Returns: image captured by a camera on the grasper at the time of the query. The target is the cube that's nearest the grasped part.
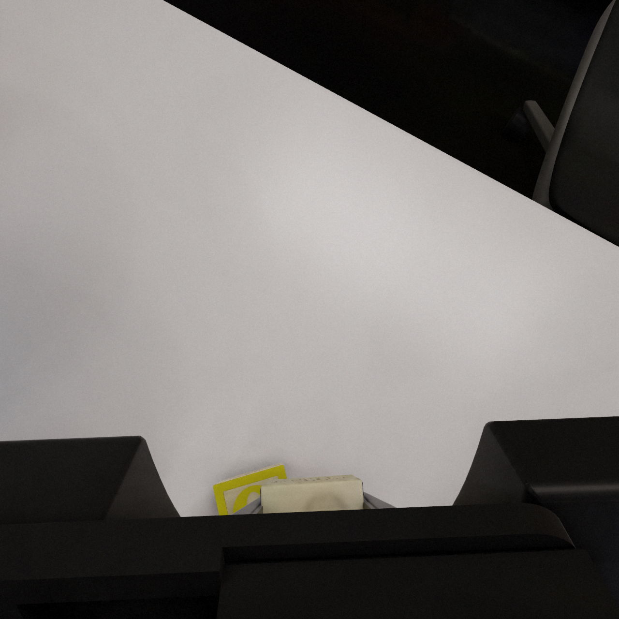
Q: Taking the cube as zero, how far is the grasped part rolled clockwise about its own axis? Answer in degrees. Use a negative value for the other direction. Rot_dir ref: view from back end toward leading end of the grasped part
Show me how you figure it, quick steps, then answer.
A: Across its leading end, its midline runs from (269, 526) to (357, 520)
Matched to the cube, that would run from (270, 536) to (355, 510)
So it's rolled about 12° clockwise
Final answer: 12
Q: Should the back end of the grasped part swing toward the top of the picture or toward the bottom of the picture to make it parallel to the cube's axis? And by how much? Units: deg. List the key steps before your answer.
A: Leading end at (313, 523)
10 mm back along its center line: (313, 527)
If it were straight, that would be at (315, 528)
The difference has a component of 0.3 px toward the top of the picture
At about 3.49 px/mm, that's 0.3 / 3.49 = 0.1 mm
Its back end leans asin(0.1 / 10) = 1° that way, so its leading end points toward the bottom of the picture
Final answer: down, 1°
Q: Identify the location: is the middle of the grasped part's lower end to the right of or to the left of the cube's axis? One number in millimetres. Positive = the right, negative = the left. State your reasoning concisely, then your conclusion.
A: Leading end at (313, 523), cube at (257, 512)
Gap along the axis ≈ 33.7 mm
Pushed straight on, it lands at (306, 510)
Its miss has a component of 49.7 px to the right
Scale that way ≈ 2.53 px/mm
Offset = 49.7 / 2.53 = 19.6 mm
Final answer: 19.6
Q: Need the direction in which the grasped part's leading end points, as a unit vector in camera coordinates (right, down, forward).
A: [0.00, 0.28, 0.96]
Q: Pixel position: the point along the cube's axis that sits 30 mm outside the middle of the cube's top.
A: (254, 524)
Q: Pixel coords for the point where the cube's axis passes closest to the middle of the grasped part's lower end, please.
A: (253, 525)
